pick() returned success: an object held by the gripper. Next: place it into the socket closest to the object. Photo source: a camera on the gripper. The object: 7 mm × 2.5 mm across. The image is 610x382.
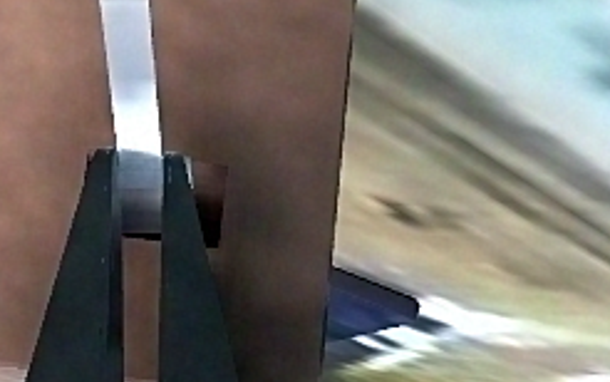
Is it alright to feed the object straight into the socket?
Not yet. Swing the object's back end 12° nearer to the camera, pivoting on its leading end. Turn it 6° clockwise, as seen from its back end. Move the object 3.7 mm further from the camera. Then guide it straight in.
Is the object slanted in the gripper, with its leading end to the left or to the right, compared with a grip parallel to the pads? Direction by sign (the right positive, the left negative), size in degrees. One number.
-1
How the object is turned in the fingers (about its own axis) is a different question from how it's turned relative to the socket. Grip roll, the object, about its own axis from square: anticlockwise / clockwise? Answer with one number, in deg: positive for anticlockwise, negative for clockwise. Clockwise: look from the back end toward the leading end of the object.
-1
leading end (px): (145, 218)
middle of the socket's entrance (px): (152, 198)
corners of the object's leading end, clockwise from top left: (99, 203), (192, 203), (192, 233), (98, 233)
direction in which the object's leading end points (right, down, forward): [0.04, 0.58, 0.81]
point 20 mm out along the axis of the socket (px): (146, 116)
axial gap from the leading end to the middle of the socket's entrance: 7.4 mm
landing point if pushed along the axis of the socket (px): (148, 243)
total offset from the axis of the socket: 3.7 mm
